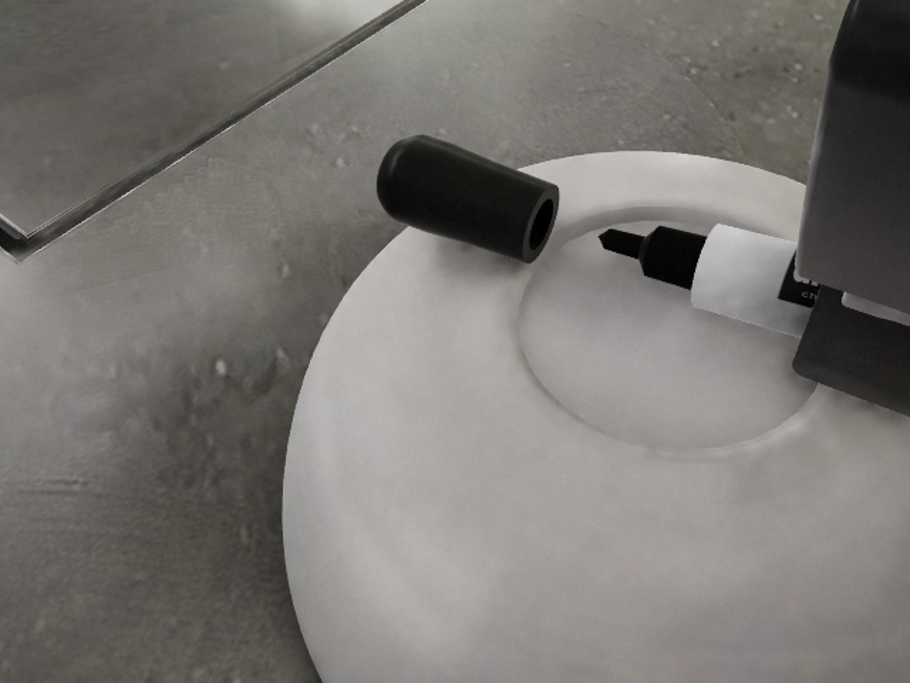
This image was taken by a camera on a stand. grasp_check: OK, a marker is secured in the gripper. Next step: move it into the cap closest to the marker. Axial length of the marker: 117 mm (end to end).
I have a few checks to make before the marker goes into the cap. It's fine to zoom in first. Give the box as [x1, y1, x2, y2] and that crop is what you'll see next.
[470, 120, 750, 400]
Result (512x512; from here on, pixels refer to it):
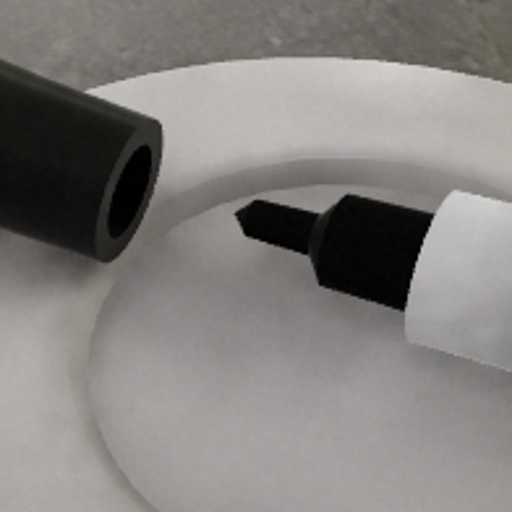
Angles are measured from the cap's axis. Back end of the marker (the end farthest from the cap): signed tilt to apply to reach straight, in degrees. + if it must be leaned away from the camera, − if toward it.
5°
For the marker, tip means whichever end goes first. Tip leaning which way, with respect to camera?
Away from the camera.
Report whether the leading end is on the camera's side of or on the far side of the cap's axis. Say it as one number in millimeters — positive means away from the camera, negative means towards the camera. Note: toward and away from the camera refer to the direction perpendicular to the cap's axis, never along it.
-4.1
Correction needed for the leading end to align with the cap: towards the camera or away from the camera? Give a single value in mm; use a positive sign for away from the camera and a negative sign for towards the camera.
4.1
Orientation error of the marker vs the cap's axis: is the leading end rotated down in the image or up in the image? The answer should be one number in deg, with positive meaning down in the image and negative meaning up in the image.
4
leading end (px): [233, 213]
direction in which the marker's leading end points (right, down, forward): [-0.85, -0.30, 0.43]
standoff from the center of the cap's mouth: 12.5 mm
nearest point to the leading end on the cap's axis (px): [237, 229]
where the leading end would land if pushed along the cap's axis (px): [123, 174]
